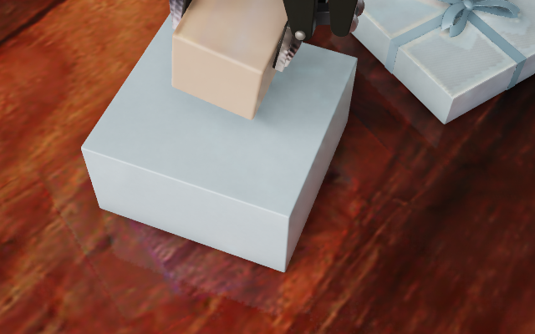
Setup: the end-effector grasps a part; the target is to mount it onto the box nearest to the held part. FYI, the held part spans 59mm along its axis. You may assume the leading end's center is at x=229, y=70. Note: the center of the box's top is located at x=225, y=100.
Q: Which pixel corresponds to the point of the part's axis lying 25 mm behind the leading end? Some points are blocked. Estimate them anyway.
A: x=232, y=49
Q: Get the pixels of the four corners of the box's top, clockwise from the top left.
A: x=174, y=5, x=358, y=57, x=290, y=217, x=79, y=148
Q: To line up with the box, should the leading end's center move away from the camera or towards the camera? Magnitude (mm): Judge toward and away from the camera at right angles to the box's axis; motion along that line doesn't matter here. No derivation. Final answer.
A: 0.4 mm away
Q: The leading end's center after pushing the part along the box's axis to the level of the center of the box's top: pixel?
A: x=230, y=100
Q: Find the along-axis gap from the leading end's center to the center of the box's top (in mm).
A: 30.5
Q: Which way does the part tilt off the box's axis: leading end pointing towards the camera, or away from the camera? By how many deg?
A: 12° away
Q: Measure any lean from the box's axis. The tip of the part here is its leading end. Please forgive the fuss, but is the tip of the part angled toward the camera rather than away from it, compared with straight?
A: No
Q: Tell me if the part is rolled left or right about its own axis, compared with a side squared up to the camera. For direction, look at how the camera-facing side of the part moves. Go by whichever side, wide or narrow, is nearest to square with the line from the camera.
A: left
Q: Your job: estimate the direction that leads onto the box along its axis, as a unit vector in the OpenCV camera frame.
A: [-0.02, 0.58, 0.82]
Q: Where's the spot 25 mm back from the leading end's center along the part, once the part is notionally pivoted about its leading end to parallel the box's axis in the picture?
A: x=228, y=42
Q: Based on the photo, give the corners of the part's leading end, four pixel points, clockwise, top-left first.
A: x=207, y=21, x=285, y=53, x=252, y=121, x=170, y=87
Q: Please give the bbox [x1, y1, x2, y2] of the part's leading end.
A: [170, 21, 285, 121]
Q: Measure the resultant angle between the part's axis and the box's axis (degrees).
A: 13
